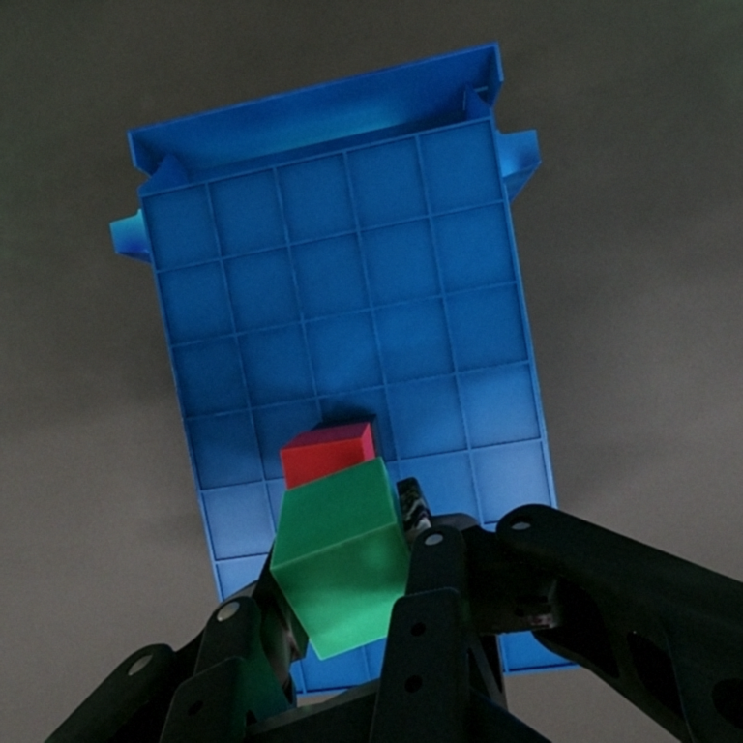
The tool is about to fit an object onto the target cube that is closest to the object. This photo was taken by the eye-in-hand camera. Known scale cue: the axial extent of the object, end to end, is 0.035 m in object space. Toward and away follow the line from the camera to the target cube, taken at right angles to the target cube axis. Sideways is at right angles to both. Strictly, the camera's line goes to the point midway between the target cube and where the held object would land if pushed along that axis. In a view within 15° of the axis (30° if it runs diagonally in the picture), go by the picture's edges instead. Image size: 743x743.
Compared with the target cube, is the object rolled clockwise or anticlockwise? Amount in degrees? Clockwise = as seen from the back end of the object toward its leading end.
10.1° anticlockwise
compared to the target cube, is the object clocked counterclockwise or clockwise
counterclockwise
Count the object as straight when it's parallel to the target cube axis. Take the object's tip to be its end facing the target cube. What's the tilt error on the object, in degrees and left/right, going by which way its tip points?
14.9° left
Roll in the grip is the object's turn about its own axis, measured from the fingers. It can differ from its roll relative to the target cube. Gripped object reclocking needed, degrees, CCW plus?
+1.5°
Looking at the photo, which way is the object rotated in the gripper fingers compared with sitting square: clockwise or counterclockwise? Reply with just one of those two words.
clockwise
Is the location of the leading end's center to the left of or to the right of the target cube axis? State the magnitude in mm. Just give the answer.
12.3 mm right
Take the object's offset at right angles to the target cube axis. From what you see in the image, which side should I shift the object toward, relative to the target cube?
The left
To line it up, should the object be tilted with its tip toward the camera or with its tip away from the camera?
Tilt it 8.8° with its tip away from the camera.
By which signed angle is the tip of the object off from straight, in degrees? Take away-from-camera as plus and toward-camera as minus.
-8.8°
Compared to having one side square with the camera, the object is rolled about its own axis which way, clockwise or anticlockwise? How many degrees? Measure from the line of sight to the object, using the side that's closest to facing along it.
16.8° anticlockwise
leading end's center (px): (350, 513)
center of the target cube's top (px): (327, 484)
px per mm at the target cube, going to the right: 2.4
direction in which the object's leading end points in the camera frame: [-0.10, -0.30, 0.95]
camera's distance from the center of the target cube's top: 17.7 cm
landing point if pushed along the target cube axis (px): (358, 488)
